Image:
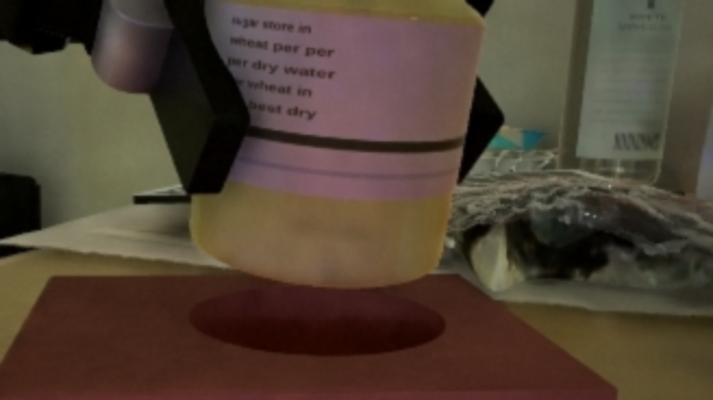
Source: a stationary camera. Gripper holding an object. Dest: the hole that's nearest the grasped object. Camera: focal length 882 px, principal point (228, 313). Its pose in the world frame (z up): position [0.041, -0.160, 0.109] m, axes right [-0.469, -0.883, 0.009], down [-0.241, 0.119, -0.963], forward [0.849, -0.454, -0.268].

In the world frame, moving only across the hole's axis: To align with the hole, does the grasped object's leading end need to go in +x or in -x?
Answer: +x
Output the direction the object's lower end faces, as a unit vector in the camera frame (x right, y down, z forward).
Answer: [-0.09, 0.93, 0.36]
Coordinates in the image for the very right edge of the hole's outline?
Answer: (445, 321)
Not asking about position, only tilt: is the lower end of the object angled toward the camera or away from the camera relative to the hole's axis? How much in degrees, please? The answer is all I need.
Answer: away, 5°
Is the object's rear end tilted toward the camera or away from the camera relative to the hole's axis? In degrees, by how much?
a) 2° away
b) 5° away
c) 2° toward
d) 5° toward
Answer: d
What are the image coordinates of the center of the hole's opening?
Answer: (315, 316)
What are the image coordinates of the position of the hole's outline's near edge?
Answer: (314, 356)
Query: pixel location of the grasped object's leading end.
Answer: (312, 252)
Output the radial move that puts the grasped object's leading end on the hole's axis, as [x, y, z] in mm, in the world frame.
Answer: [1.3, -2.3, 0.0]
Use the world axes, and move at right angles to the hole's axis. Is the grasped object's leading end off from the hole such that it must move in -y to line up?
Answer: yes
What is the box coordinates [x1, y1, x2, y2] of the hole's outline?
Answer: [187, 286, 446, 356]
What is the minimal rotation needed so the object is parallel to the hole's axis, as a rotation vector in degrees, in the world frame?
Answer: [-1, 7, 0]
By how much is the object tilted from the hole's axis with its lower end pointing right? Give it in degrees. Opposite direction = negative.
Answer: -5
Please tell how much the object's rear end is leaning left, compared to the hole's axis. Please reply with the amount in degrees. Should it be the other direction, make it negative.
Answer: -5
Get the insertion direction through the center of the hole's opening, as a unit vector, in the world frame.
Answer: [0.00, 0.00, -1.00]
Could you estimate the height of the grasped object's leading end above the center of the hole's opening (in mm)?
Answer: 15.3 mm
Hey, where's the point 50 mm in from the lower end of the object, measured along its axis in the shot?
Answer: (342, 15)
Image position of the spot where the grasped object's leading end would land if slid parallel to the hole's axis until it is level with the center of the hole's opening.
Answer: (310, 319)
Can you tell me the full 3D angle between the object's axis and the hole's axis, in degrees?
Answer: 7°
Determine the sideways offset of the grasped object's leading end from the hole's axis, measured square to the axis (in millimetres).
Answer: 2.6 mm
